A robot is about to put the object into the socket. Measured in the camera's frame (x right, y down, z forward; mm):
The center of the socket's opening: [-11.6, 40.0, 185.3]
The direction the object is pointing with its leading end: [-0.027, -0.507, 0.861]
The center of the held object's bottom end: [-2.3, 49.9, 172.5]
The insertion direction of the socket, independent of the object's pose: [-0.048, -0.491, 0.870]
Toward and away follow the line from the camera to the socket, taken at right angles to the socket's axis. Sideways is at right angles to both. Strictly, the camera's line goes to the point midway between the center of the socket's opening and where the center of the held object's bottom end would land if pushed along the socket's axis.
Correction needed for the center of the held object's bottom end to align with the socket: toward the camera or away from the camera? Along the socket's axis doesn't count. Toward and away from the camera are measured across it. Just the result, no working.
toward
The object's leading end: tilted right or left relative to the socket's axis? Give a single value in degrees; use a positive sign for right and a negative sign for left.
1
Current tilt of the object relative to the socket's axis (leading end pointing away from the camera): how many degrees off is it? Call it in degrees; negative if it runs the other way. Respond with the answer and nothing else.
-1
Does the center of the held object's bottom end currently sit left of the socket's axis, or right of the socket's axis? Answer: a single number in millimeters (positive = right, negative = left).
8.5
